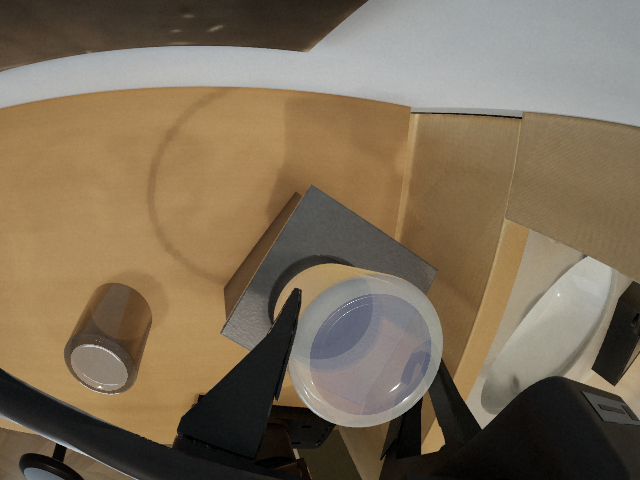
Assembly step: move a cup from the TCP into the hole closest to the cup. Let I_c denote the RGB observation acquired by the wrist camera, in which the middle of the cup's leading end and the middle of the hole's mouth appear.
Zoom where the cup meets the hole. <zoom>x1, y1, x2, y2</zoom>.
<zoom>200, 170, 410, 380</zoom>
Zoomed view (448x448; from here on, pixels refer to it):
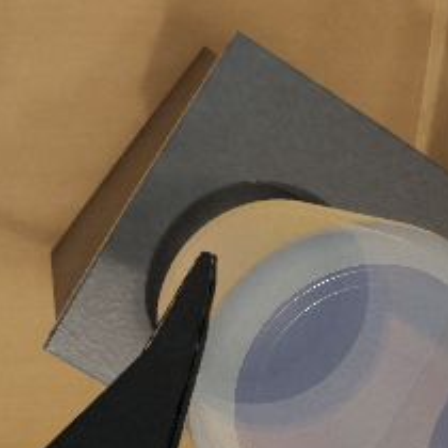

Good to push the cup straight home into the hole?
No. Shift the cup 3.5 mm toward the top of the picture. Then push it straight in.
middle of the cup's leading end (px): (278, 319)
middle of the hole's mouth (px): (260, 294)
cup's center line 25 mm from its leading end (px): (299, 337)
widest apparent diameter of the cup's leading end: 239 px
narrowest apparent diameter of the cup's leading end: 227 px
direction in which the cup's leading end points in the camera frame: [-0.18, 0.06, 0.98]
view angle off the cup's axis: 17°
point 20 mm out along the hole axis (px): (273, 304)

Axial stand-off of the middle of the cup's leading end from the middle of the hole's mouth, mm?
Hard to tell from nearly end-on: about 23 to 46 mm. A look from the side would settle it.
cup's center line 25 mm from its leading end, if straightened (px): (300, 337)
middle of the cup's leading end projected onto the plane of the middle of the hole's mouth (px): (260, 305)
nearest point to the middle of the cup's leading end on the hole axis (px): (278, 308)
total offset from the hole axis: 3.5 mm
